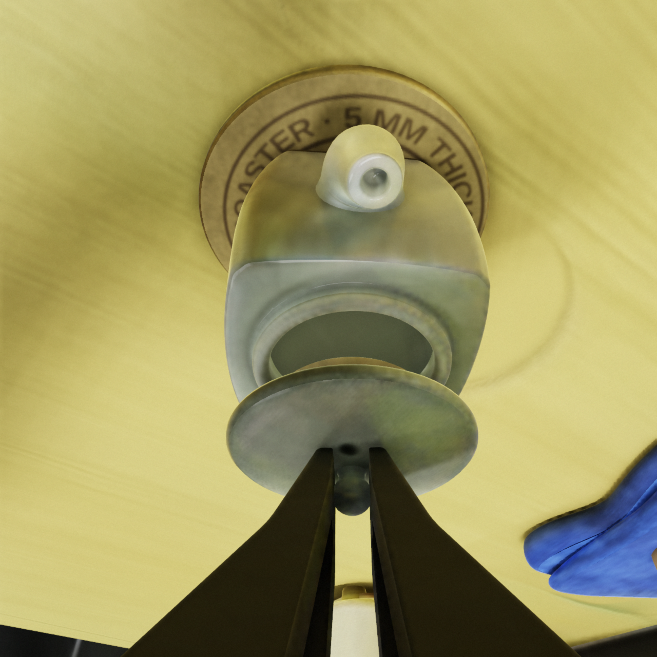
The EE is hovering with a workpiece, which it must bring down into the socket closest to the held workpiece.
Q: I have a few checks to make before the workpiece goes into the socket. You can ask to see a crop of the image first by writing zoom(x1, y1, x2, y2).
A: zoom(160, 170, 530, 540)
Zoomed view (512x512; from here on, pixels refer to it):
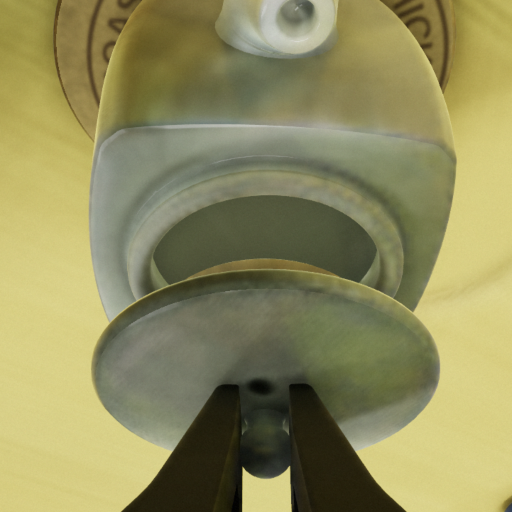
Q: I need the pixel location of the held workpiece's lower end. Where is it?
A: (263, 324)
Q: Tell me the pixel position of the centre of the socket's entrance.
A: (265, 282)
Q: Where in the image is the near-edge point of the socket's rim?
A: (263, 197)
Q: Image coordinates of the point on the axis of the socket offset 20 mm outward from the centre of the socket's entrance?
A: (268, 381)
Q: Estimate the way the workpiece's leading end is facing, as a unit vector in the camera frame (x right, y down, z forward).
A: [0.01, -0.73, 0.68]
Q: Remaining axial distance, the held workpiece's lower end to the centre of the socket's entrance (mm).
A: 6.7 mm
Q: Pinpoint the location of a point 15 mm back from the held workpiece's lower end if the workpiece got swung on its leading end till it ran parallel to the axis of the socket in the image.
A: (265, 402)
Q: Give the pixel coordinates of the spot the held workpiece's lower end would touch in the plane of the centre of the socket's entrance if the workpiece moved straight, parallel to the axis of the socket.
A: (262, 294)
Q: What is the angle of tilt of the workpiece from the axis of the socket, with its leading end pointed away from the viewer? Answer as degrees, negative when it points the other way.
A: -2
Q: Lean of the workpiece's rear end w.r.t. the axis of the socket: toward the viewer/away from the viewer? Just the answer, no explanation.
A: Away
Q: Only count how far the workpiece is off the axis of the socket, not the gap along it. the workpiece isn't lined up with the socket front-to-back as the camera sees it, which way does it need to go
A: forward, toward the camera
